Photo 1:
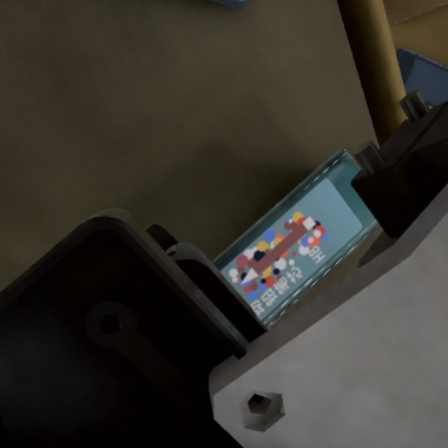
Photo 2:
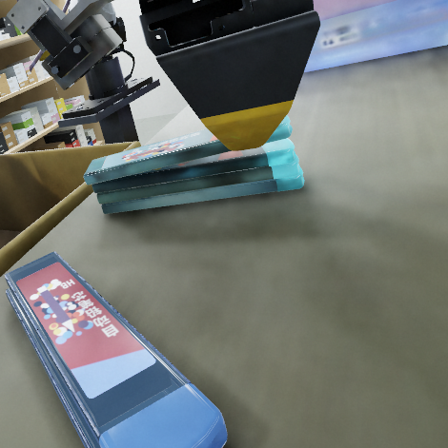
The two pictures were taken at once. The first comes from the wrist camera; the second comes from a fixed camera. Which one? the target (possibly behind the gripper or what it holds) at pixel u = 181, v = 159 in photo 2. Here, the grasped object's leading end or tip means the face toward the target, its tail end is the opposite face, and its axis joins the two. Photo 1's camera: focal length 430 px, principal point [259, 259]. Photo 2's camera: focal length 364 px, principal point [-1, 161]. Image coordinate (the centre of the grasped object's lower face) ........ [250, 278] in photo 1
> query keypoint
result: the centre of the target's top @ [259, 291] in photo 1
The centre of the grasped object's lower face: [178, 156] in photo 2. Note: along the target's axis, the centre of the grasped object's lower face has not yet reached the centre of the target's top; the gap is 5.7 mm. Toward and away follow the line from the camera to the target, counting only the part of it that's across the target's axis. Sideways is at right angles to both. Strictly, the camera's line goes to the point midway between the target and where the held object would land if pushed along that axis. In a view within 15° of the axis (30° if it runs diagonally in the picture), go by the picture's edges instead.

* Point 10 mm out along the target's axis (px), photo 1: [265, 298]
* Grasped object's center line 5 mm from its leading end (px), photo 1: [253, 281]
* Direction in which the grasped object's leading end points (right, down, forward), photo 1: [-0.25, -0.16, 0.96]
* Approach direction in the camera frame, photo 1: [-0.19, -0.22, 0.96]
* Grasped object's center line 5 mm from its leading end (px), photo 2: [175, 148]
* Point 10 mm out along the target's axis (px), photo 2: [178, 145]
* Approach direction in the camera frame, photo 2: [0.33, 0.92, 0.22]
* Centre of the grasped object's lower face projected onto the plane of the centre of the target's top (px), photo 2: [180, 164]
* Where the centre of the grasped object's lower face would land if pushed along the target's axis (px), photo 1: [248, 274]
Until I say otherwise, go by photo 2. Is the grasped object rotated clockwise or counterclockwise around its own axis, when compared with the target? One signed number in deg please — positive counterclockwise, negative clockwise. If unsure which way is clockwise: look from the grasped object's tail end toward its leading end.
-2
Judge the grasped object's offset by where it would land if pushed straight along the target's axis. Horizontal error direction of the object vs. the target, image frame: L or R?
L
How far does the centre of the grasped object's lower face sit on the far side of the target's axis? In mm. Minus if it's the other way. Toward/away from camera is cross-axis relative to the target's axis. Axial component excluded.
-8
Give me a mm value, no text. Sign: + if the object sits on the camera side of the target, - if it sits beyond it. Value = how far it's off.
8
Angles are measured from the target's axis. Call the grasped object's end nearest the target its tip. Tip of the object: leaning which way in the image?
Right
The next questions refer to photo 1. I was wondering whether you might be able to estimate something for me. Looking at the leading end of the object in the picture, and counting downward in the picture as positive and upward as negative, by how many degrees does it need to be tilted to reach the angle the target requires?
-3°
